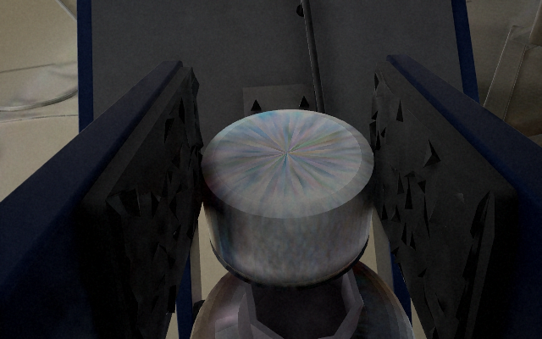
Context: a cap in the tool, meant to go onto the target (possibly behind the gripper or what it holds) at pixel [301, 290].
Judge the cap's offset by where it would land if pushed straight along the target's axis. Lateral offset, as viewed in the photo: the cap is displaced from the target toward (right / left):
Left

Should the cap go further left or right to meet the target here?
right

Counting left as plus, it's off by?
2.7 mm

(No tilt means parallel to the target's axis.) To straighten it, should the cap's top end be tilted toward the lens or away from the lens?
Toward the lens, 11.5 degrees.

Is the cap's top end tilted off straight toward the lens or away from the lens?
Away from the lens, 11.5 degrees.

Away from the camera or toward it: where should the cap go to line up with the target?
Toward it
